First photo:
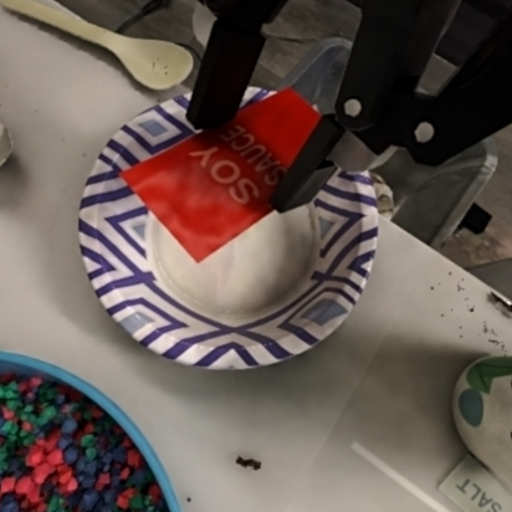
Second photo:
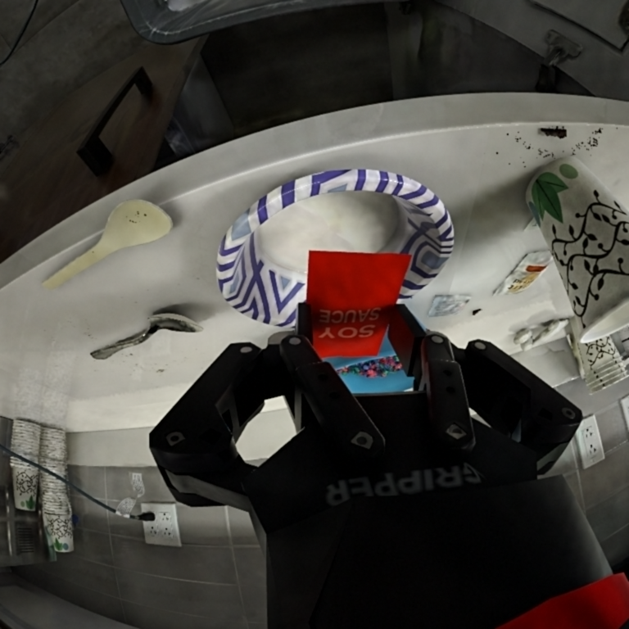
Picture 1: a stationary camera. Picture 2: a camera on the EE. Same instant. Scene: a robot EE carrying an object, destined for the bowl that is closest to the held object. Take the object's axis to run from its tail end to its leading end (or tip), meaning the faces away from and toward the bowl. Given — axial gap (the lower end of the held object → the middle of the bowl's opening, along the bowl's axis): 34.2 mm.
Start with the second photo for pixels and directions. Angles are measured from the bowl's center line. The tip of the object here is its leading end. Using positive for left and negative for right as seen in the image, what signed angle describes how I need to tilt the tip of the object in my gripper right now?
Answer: 3.8°

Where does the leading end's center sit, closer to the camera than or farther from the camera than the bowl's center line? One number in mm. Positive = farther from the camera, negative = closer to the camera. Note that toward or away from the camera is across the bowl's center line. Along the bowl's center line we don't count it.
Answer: -12

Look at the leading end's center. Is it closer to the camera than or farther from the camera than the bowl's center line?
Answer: Closer

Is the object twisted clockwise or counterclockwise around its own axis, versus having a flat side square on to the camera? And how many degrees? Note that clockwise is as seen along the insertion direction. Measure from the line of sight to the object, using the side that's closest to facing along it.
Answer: 12.8° clockwise

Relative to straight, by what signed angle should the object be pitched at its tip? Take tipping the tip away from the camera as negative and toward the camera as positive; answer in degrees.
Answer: +12.1°

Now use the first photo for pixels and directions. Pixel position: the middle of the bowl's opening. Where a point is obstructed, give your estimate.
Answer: [234, 212]

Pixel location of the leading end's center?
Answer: [248, 164]

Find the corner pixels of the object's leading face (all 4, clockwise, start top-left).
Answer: [119, 175], [288, 88], [360, 154], [192, 269]

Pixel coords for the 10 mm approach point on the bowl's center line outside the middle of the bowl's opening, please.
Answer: [233, 206]

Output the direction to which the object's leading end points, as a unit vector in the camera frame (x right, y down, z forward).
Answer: [-0.11, 0.42, 0.90]

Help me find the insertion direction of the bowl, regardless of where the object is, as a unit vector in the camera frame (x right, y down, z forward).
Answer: [-0.05, 0.23, 0.97]

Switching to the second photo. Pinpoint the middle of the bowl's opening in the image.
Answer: [340, 273]

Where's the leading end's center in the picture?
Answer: [349, 313]

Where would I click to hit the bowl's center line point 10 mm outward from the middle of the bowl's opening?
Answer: [343, 286]

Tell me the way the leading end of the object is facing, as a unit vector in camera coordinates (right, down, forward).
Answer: [-0.04, -0.78, 0.63]

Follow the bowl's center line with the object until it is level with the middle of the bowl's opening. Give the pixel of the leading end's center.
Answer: [337, 262]

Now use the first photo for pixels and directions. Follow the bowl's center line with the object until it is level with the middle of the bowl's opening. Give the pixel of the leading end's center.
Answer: [247, 194]

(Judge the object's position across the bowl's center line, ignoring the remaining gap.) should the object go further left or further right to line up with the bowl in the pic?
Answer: further left

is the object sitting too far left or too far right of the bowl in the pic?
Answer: too far right
